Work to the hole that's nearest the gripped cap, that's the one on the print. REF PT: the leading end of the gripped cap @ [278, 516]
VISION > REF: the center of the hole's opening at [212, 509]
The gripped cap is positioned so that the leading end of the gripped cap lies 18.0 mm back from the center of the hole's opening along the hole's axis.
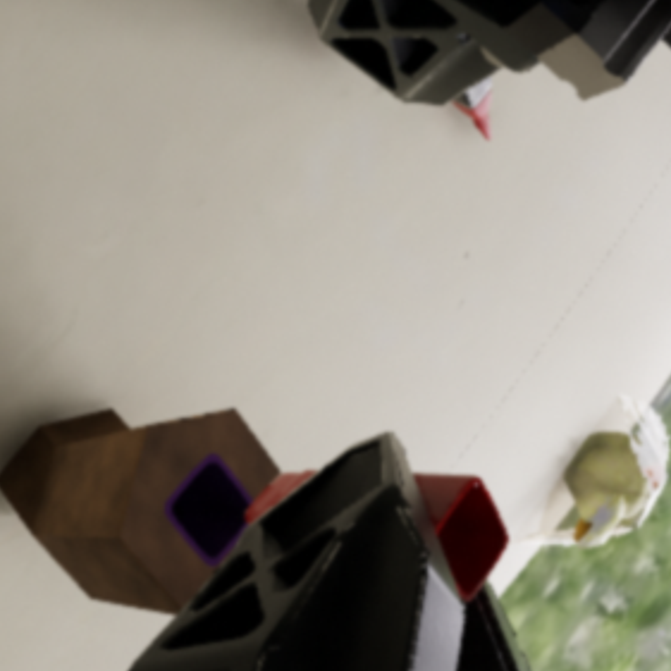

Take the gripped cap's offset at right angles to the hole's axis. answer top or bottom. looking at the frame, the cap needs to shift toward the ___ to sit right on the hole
top
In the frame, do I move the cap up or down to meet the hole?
up
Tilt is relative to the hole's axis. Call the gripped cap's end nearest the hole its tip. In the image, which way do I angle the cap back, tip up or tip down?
Tip down
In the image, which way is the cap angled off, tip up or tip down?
Tip up
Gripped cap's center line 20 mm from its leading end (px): [376, 528]
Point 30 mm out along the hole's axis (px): [343, 505]
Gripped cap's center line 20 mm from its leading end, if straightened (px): [382, 514]
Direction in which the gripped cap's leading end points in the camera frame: [-0.60, -0.04, 0.80]
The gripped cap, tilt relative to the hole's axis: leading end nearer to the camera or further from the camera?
Further
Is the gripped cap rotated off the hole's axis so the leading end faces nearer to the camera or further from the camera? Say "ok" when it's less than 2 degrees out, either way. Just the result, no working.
Further
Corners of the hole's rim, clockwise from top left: [213, 456], [255, 511], [212, 563], [167, 508]
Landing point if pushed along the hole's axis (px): [207, 518]
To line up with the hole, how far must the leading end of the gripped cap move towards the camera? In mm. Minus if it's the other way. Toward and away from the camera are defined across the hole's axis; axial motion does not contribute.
-1.2
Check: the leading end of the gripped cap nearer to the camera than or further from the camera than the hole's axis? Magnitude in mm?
1.2 mm nearer
